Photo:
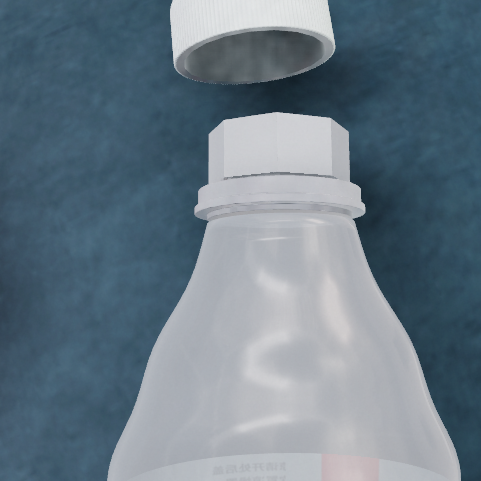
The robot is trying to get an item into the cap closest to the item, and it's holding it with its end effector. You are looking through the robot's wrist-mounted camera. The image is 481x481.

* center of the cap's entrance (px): (254, 58)
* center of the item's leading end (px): (278, 131)
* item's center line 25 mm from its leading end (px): (280, 260)
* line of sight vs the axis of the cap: 69°
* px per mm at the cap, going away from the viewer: 1.7
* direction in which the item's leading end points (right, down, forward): [-0.01, -0.99, -0.12]
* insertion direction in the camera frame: [-0.12, -0.99, -0.13]
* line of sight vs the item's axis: 75°
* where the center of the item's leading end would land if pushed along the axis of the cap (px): (268, 53)
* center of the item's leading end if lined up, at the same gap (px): (264, 135)
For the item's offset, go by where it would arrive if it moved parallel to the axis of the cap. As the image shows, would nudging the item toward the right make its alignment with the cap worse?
Yes
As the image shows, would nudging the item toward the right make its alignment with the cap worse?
Yes
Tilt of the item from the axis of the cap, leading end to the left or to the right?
right
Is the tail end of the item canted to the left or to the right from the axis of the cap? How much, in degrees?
6° left
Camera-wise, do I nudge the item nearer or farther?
farther
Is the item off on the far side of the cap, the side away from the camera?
No
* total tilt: 6°
